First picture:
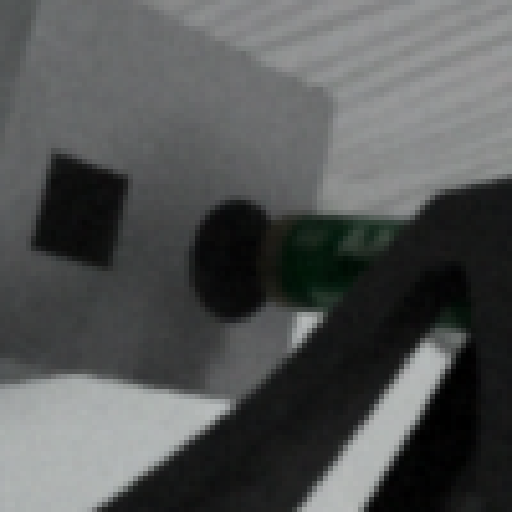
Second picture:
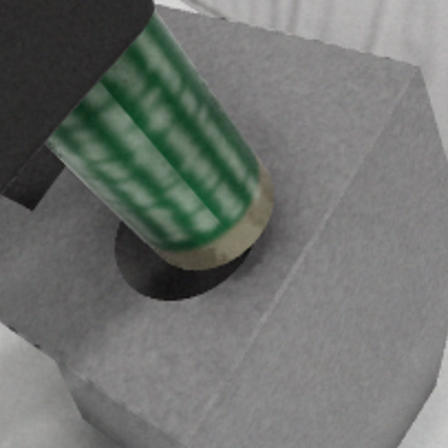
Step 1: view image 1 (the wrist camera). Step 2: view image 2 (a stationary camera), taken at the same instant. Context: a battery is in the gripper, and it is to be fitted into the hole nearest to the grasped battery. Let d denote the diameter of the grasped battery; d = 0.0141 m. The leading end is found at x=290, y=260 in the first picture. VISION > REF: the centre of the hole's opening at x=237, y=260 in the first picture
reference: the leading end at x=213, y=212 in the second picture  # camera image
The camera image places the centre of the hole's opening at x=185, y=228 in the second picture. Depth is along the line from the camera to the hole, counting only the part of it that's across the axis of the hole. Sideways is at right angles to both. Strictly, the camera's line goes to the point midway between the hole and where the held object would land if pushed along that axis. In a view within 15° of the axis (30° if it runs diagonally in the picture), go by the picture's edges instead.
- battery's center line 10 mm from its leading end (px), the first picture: x=341, y=265
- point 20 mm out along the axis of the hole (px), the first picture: x=345, y=268
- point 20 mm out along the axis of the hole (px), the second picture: x=97, y=123
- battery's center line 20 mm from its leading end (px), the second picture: x=115, y=97
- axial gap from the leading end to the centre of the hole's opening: 5 mm
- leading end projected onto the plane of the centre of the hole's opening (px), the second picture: x=230, y=234
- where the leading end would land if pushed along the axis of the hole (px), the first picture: x=266, y=258
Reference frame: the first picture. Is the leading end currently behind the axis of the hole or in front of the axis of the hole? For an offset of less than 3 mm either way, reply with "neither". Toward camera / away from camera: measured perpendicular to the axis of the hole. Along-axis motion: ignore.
behind
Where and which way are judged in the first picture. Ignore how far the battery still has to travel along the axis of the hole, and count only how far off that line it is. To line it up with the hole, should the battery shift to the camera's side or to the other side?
the camera's side
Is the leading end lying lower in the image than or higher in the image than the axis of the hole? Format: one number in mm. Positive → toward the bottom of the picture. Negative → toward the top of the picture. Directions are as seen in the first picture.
-1
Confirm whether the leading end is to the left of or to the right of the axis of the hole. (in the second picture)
right
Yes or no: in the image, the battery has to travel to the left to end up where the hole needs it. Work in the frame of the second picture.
Yes
